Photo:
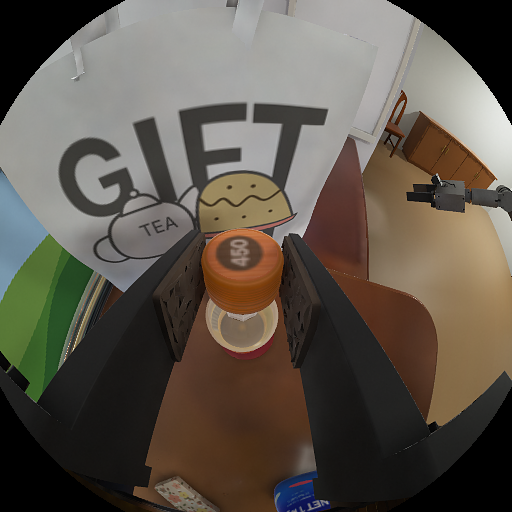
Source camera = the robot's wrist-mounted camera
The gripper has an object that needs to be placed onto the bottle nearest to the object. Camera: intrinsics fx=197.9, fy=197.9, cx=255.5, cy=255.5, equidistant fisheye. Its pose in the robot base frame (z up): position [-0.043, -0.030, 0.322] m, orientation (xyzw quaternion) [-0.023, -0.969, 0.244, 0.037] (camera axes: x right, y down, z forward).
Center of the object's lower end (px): (242, 282)
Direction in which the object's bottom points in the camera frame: [-0.05, 0.69, 0.72]
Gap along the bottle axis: 38.9 mm
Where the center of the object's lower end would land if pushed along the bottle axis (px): (242, 304)

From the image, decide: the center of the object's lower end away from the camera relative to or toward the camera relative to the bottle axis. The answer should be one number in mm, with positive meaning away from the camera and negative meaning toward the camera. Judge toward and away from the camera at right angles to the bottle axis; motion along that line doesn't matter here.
-5.0

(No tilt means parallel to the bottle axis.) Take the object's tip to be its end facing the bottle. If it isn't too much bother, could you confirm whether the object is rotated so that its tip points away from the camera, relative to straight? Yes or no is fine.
No

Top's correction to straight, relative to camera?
16° toward the camera.

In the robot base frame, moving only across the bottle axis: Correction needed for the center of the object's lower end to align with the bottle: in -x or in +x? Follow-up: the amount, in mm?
+x, 0.7 mm

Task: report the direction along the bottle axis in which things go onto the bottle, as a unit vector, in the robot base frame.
[0.00, 0.00, -1.00]

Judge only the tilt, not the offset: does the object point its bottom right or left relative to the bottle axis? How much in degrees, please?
0°

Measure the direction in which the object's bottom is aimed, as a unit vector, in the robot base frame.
[0.00, 0.27, -0.96]

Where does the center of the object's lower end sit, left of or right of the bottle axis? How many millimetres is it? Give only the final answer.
Right, 0.8 mm

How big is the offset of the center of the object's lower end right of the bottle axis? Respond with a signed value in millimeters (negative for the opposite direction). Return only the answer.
0.8
